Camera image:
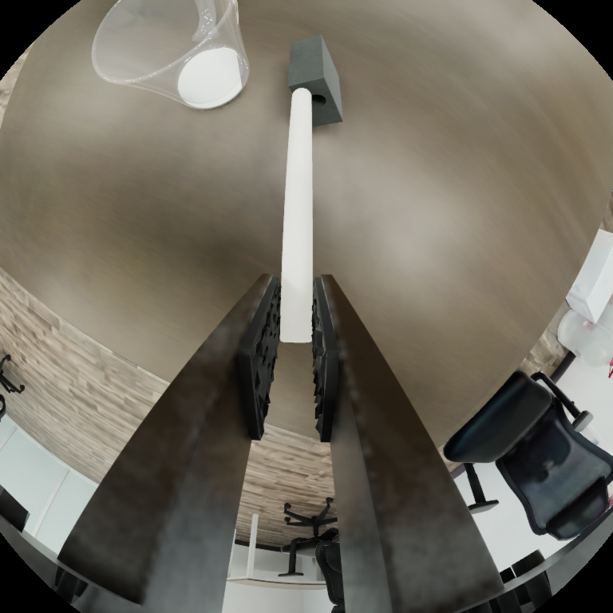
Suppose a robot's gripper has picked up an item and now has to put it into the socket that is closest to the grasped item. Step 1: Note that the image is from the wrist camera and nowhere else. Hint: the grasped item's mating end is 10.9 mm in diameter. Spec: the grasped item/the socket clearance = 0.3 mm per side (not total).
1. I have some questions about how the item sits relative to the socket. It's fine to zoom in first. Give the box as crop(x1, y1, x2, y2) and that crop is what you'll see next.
crop(240, 70, 340, 170)
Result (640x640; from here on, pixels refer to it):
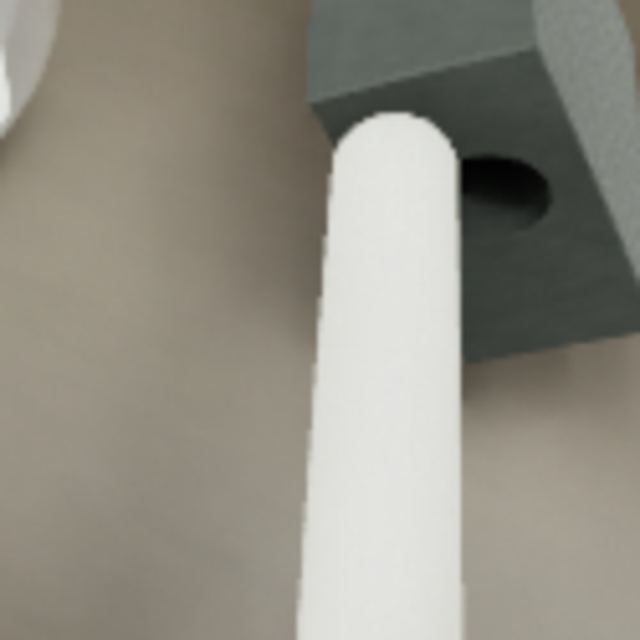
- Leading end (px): (395, 149)
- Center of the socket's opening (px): (488, 196)
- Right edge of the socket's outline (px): (551, 198)
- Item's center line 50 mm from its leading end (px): (383, 517)
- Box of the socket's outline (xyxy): [425, 155, 551, 236]
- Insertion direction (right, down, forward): [0.00, -1.00, 0.01]
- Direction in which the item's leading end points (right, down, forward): [0.01, -0.99, 0.17]
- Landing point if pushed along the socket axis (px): (395, 138)
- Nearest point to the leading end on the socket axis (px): (488, 207)
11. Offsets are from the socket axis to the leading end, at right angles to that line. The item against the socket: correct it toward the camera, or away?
away
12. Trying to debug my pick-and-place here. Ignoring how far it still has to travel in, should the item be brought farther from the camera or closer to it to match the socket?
Farther
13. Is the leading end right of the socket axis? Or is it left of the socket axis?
Left
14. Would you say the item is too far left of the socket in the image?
Yes
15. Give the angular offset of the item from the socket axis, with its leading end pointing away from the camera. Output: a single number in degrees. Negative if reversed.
9
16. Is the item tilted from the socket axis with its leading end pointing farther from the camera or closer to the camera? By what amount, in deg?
Farther, 9°
